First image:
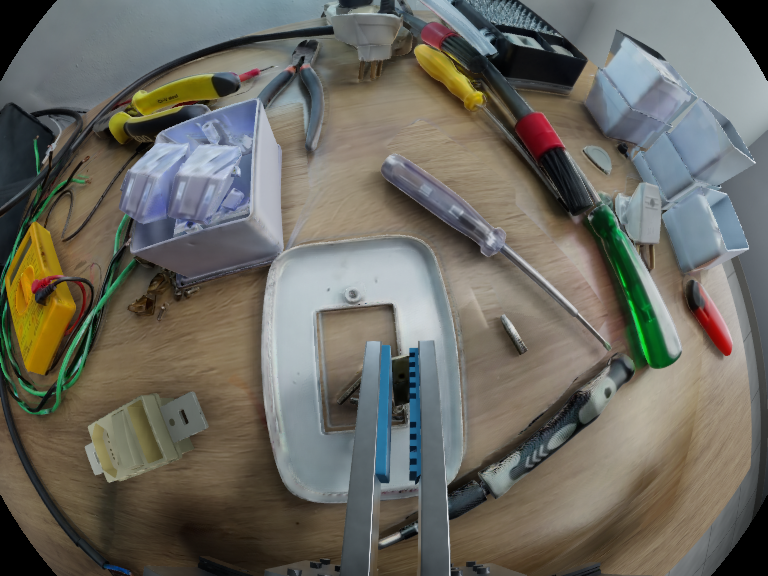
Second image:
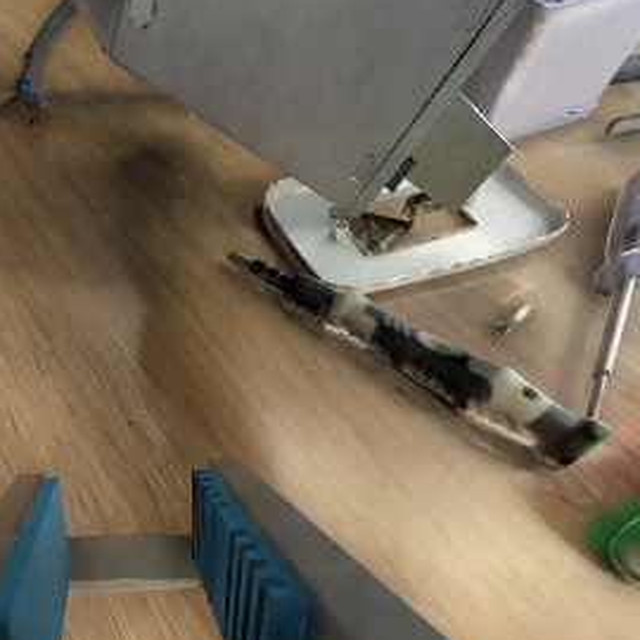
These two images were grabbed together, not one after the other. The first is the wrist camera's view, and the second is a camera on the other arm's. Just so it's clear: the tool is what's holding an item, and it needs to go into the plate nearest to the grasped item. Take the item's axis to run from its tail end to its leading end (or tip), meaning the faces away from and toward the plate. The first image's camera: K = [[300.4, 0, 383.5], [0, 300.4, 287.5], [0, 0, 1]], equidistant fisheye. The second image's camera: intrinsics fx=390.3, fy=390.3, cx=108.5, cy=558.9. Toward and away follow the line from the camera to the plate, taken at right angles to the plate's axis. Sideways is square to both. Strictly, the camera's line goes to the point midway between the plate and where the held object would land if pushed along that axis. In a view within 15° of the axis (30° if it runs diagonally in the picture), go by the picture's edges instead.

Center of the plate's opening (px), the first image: (359, 367)
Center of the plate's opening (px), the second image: (408, 206)
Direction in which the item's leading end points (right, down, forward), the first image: [-0.01, 0.14, 0.99]
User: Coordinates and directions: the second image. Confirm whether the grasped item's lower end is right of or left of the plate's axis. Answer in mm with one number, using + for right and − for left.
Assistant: 8
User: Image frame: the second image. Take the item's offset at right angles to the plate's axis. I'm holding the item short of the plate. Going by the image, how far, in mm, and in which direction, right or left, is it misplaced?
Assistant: 8 mm, right
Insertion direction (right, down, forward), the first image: [-0.03, 0.29, 0.96]
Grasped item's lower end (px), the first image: (400, 378)
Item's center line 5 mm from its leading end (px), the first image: (401, 380)
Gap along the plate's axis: 9 mm
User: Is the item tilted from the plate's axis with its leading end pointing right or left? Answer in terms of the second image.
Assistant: Right
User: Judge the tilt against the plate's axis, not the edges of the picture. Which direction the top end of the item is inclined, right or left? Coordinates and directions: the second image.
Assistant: It is inclined to the left.
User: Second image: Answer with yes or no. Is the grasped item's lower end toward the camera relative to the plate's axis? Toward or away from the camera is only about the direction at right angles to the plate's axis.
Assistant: Yes
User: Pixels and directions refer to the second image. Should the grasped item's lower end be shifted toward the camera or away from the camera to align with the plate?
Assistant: Away
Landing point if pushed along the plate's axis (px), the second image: (415, 230)
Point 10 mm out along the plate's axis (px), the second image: (422, 181)
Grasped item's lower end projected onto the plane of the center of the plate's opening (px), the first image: (399, 378)
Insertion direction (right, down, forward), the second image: [0.06, 0.35, 0.94]
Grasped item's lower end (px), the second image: (428, 208)
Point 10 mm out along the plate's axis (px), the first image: (358, 366)
